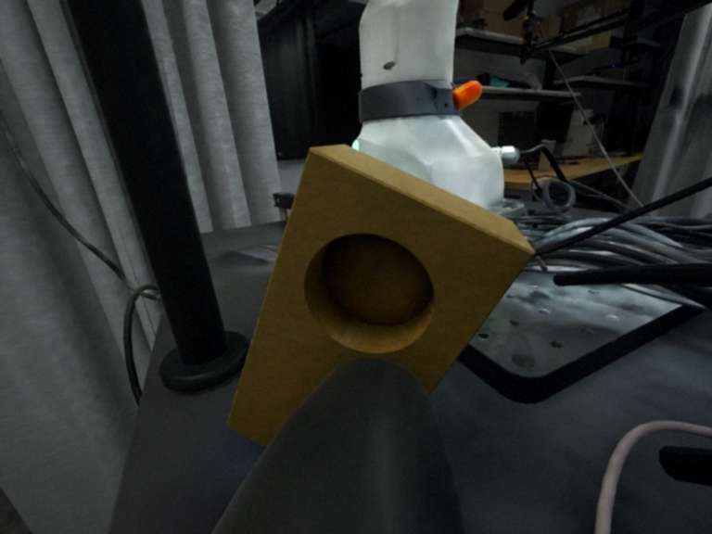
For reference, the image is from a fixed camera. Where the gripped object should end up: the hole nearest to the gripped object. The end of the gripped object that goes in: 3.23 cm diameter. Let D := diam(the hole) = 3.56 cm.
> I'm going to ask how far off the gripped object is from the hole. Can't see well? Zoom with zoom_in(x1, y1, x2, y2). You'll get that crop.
zoom_in(210, 124, 620, 534)
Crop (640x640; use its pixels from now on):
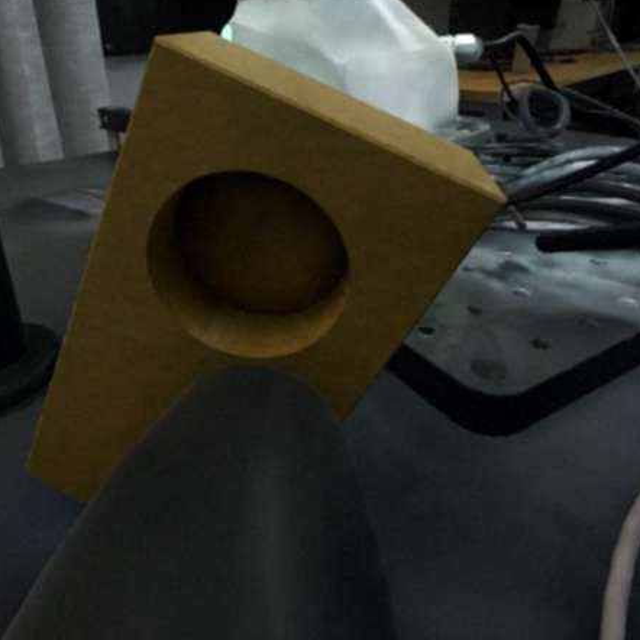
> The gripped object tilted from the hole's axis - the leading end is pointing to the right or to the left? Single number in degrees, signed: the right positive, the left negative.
-3
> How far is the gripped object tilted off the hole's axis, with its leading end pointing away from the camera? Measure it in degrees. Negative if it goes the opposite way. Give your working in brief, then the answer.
If it were straight, the gripped object would be seen about 46° from end-on
It's seen about 49° from end-on
Its rear end leans 49 - 46 = 3° further from the camera, so its leading end points nearer to the camera
So: -3
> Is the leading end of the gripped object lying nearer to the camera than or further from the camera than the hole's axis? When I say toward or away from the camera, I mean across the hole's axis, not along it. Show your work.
Leading end at (260, 422), hole at (242, 270)
Gap along the axis ≈ 15.1 mm
Pushed straight in, it lands at (277, 361)
Its miss has a component of 71.9 px further from the camera
Scale that way ≈ 4.71 px/mm
Offset = 71.9 / 4.71 = 15.3 mm
So: Further
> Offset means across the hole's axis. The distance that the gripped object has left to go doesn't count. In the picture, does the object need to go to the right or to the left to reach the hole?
It needs to go to the left.
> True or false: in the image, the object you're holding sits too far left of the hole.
False
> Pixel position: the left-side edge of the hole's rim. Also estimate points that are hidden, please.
(147, 235)
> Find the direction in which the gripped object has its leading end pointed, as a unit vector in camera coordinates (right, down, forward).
[0.23, -0.43, 0.87]
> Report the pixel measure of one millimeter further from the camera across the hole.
5.1
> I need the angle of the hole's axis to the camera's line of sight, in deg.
31 degrees
